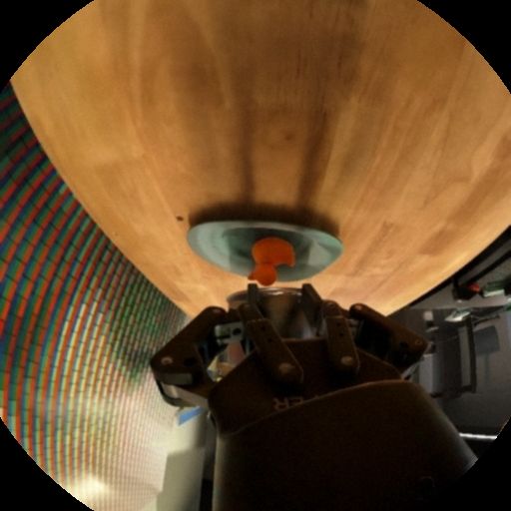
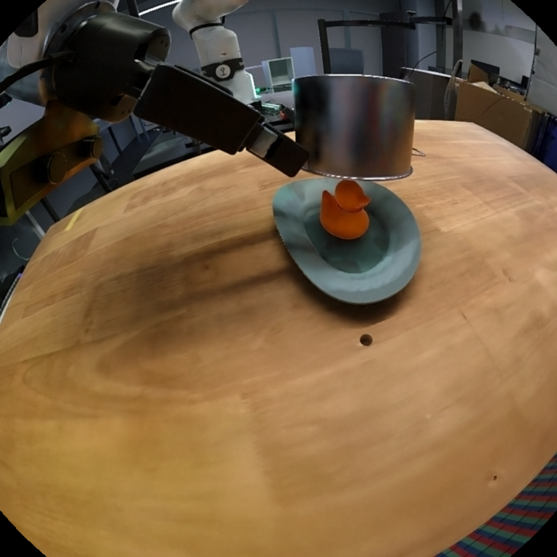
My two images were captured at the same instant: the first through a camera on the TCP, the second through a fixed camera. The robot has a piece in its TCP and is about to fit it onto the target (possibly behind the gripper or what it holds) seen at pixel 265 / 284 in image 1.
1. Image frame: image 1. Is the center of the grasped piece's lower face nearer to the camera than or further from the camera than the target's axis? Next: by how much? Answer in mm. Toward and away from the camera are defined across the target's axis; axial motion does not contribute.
9 mm further

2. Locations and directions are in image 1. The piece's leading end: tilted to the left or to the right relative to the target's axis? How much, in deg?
6.8° left

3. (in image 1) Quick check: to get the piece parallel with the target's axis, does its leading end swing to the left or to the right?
right

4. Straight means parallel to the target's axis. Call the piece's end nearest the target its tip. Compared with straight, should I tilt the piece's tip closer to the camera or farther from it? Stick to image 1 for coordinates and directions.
Farther from the camera.
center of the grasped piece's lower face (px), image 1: (271, 299)
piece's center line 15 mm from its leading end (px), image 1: (271, 313)
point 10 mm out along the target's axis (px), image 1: (264, 293)
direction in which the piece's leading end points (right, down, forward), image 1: [-0.01, -0.90, 0.43]
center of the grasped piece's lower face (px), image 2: (353, 162)
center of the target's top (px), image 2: (348, 182)
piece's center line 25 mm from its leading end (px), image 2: (354, 132)
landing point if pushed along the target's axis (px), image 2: (353, 176)
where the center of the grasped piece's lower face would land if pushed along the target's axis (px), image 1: (272, 288)

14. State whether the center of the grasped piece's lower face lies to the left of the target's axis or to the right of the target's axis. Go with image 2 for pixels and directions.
right

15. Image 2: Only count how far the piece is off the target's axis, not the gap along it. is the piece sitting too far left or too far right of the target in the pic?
too far right
